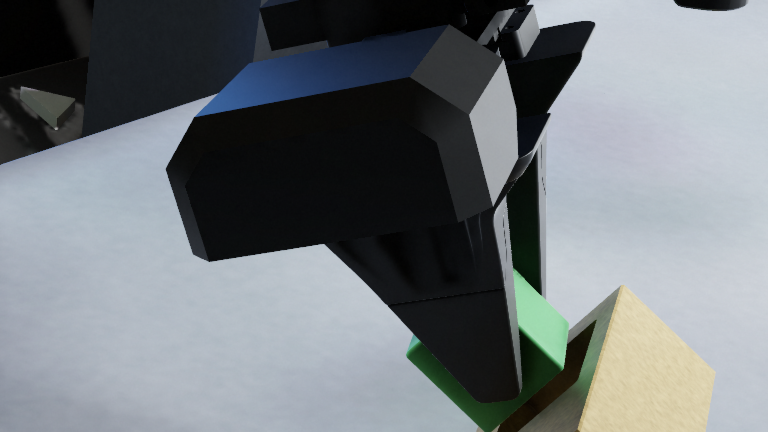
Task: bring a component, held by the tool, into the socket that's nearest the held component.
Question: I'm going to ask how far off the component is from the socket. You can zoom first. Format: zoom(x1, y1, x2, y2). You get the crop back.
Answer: zoom(420, 202, 650, 432)
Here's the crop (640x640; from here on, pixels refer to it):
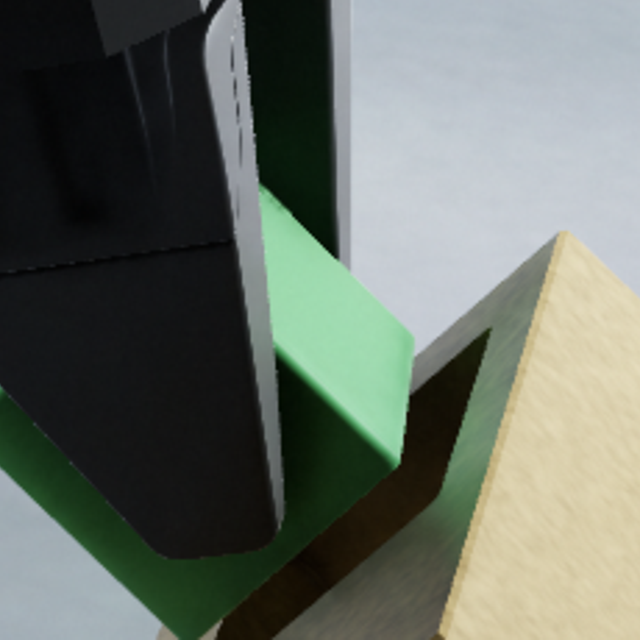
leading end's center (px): (315, 501)
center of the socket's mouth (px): (343, 512)
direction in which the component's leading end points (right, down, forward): [0.71, 0.69, 0.11]
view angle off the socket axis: 77 deg
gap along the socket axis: 1.9 mm
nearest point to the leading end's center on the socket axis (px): (327, 498)
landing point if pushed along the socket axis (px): (331, 516)
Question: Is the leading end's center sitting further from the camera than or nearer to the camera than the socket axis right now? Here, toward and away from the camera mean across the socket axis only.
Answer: further
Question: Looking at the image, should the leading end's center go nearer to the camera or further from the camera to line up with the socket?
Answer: nearer
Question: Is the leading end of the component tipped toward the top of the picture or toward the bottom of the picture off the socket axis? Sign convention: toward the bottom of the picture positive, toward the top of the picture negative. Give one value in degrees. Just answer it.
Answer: 1
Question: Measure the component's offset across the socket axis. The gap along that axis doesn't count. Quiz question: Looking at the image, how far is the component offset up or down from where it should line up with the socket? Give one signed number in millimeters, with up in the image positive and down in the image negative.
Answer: -1.0 mm
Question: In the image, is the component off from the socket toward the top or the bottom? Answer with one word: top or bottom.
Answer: bottom
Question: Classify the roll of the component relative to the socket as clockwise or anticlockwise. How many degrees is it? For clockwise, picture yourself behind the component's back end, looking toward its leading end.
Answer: anticlockwise, 7 deg
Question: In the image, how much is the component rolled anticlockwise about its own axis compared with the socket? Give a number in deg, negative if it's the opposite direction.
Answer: 7
